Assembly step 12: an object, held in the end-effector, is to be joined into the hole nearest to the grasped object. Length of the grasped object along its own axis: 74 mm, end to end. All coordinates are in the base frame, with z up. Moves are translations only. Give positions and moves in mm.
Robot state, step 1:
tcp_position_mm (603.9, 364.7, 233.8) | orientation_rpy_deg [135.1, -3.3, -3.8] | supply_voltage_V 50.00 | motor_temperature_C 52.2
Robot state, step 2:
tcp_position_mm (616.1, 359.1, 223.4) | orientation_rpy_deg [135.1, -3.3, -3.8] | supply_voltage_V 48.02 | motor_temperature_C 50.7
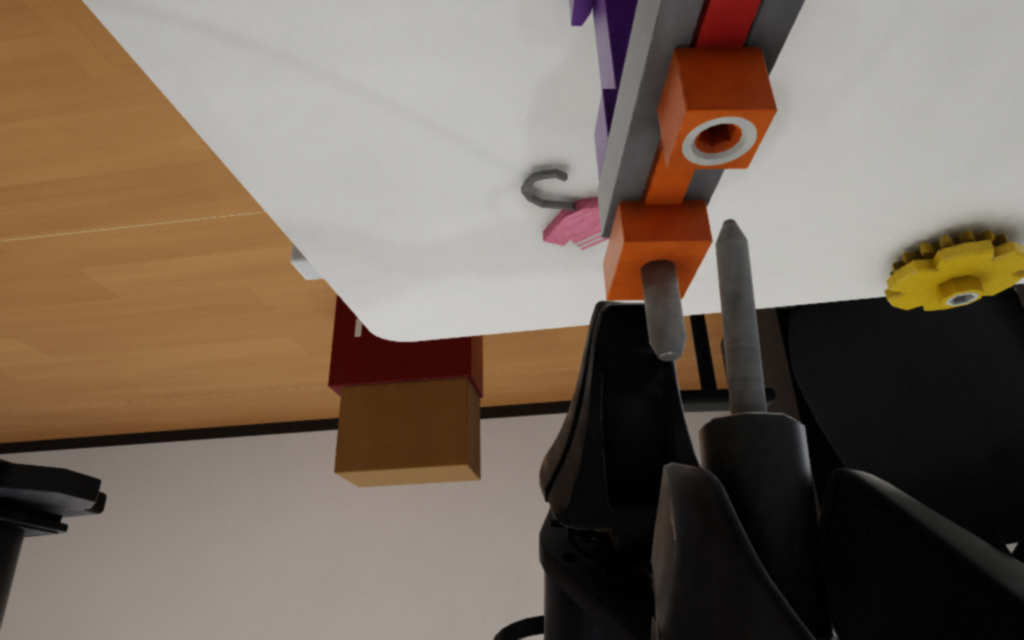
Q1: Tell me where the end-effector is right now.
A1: (616.1, 359.1, 223.4)
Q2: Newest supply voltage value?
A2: 48.02 V
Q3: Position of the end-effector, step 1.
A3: (603.9, 364.7, 233.8)
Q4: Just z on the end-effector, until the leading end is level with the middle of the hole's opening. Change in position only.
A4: (0.0, 0.0, -19.0)
